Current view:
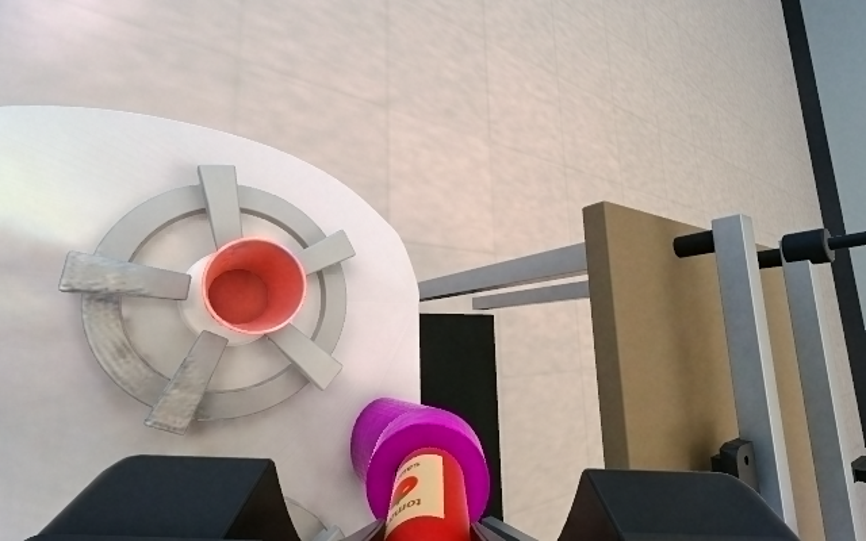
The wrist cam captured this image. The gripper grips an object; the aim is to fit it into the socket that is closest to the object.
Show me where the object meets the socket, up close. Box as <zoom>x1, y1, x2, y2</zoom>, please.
<zoom>290, 311, 520, 541</zoom>
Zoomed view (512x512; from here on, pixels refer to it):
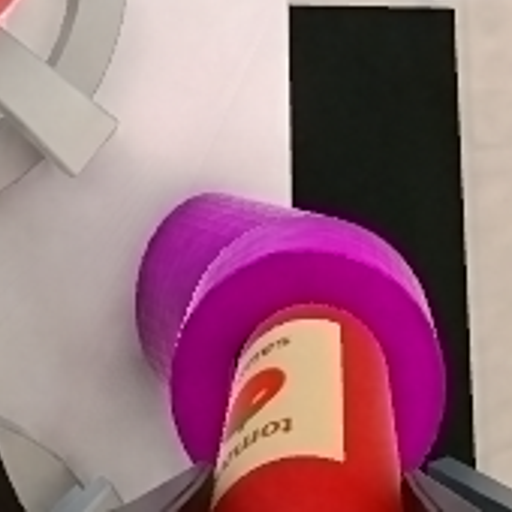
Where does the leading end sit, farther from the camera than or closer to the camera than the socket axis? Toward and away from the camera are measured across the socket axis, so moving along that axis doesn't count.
closer
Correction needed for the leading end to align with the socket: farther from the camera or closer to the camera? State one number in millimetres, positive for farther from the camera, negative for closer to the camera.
12.5
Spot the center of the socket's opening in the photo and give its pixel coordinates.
(307, 387)
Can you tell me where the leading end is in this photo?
(312, 375)
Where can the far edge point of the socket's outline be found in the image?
(306, 468)
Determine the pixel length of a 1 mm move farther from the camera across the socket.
4.4
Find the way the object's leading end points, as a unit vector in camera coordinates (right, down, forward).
[0.01, 0.01, 1.00]
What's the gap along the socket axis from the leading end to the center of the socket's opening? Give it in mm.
19.3 mm
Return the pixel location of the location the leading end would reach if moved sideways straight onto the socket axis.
(306, 436)
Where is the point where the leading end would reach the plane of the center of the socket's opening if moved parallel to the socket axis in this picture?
(312, 333)
